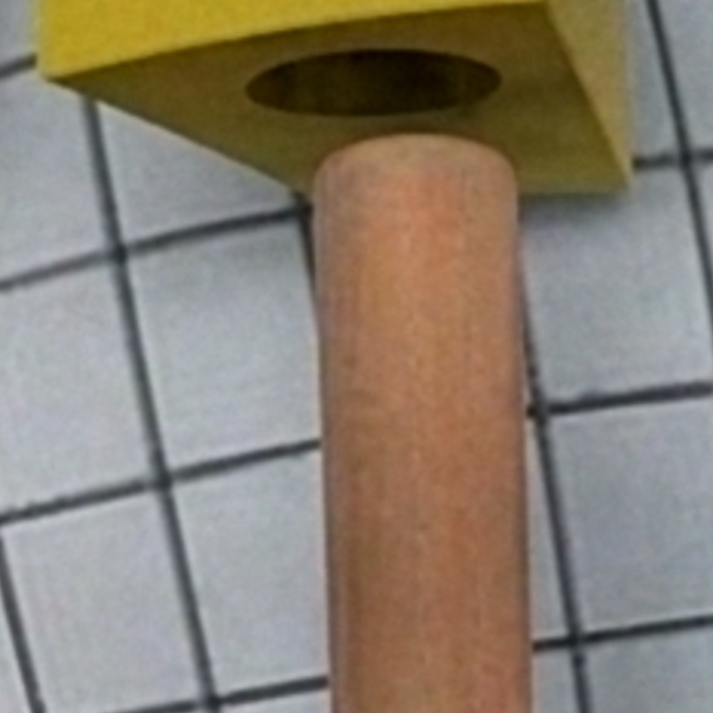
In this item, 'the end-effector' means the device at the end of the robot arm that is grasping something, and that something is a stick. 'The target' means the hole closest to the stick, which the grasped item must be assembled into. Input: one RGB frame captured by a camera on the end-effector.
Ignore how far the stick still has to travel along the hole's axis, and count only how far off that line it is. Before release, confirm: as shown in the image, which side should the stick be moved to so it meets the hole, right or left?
Left
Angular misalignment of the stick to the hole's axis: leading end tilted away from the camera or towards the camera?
Away
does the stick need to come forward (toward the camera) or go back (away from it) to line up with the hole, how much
forward, 10.5 mm
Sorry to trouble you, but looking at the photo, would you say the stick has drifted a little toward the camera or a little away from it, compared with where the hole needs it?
away
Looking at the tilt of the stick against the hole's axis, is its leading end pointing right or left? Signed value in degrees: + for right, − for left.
-0.2
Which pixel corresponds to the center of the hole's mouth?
(373, 85)
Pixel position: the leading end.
(412, 160)
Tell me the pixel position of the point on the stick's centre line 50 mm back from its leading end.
(424, 511)
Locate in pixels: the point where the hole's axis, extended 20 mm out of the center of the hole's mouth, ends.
(377, 229)
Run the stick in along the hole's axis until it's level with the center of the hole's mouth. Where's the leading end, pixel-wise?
(410, 106)
